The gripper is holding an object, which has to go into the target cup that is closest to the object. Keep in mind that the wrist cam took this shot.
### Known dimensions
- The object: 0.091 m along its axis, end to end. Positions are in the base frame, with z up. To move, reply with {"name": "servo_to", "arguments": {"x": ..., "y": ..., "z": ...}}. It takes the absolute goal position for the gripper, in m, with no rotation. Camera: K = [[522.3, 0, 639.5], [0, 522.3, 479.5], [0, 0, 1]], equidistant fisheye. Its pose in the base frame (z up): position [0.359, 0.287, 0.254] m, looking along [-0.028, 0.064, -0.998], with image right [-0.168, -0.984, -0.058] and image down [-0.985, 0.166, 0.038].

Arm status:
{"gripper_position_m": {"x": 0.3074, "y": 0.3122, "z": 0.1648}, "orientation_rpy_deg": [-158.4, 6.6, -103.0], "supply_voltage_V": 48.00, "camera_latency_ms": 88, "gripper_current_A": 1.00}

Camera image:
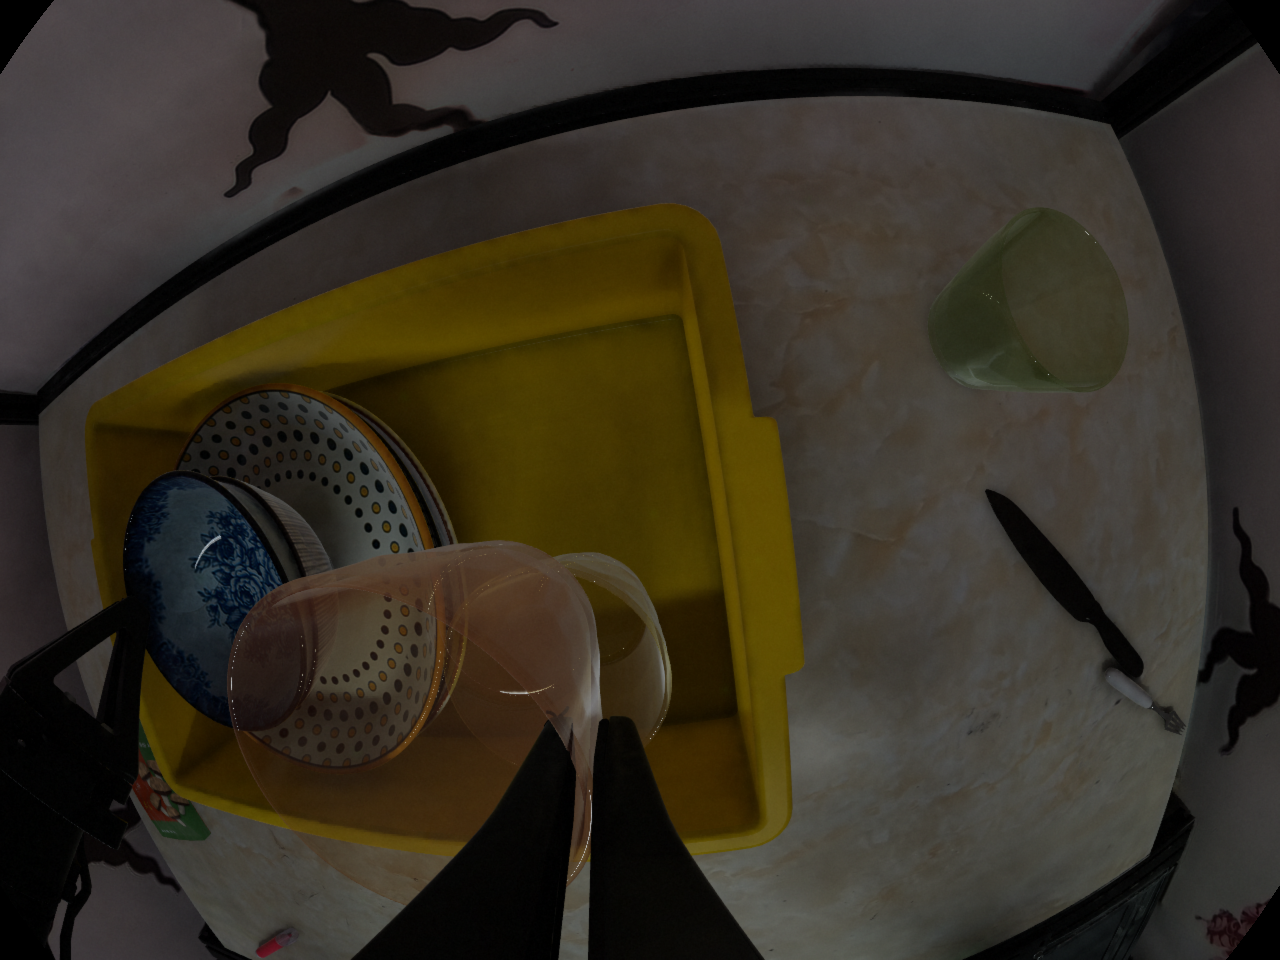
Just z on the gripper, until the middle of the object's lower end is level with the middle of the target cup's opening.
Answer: {"name": "servo_to", "arguments": {"x": 0.3074, "y": 0.3122, "z": 0.1624}}

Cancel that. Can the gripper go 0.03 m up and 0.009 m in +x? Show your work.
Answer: Now at {"x": 0.3074, "y": 0.3122, "z": 0.1648}
Move by {"x": 0.0090, "y": 0.0000, "z": 0.0300}
x: 0.3074 + 0.0090 = 0.3164
y: 0.3122 + 0.0000 = 0.3122
z: 0.1648 + 0.0300 = 0.1948
=> {"name": "servo_to", "arguments": {"x": 0.3164, "y": 0.3122, "z": 0.1948}}
